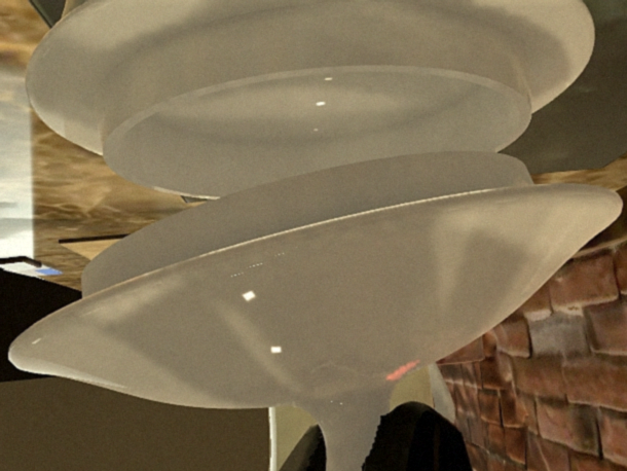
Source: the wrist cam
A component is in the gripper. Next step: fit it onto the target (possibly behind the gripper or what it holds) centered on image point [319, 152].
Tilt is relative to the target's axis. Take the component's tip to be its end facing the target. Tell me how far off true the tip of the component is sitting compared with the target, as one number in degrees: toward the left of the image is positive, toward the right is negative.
8°
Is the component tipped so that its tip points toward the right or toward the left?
Its tip points toward the left.
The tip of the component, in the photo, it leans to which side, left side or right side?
left
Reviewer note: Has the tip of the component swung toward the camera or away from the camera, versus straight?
The tip has swung 2° away from the camera.
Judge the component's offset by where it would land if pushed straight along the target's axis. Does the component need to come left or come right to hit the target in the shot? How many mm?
Right, 3 mm
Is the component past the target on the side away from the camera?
No
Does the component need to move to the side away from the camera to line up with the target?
Yes
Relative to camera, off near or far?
Near
